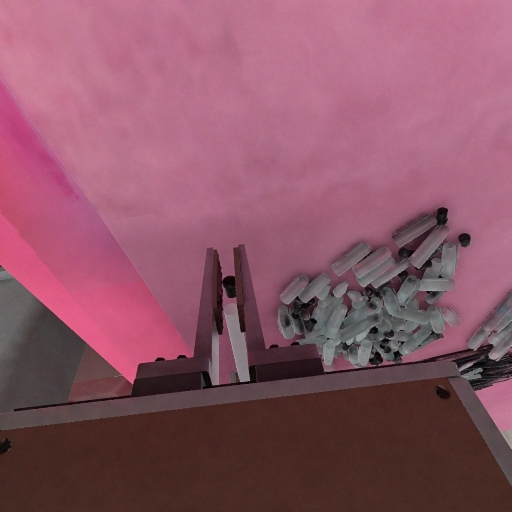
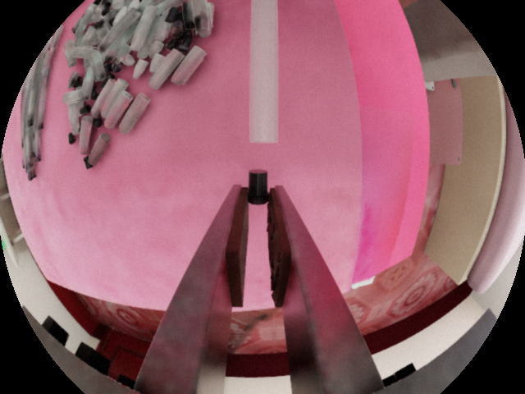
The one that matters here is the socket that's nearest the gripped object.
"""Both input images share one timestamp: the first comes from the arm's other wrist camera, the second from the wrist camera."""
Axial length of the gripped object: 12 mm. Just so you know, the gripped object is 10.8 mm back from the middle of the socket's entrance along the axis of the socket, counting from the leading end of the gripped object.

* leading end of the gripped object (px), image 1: (232, 293)
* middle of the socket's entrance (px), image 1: (231, 309)
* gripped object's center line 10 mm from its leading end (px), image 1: (230, 282)
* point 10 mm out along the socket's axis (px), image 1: (229, 298)
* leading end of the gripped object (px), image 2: (258, 171)
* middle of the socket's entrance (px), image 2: (263, 142)
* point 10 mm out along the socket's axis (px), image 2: (263, 170)
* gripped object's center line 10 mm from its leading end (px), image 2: (258, 196)
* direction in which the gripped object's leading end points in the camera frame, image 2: [0.01, -0.93, -0.36]
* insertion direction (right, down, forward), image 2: [0.00, -0.93, -0.36]
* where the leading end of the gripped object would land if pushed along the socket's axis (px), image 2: (258, 141)
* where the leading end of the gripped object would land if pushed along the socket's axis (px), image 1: (234, 305)
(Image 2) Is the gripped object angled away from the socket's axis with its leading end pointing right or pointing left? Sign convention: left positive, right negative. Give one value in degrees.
0
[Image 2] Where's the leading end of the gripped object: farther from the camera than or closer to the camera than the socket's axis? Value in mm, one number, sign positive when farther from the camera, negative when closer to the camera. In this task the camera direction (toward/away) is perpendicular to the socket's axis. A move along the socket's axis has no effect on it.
2.4
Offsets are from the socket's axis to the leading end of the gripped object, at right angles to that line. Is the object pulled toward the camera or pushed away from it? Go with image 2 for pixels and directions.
pushed
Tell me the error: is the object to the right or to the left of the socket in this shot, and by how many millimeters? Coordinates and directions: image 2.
To the left, 1.9 millimeters
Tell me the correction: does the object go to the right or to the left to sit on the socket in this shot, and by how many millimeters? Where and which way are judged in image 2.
To the right, 1.9 millimeters
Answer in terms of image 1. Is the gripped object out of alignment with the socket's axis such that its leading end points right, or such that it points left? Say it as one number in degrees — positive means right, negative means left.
0
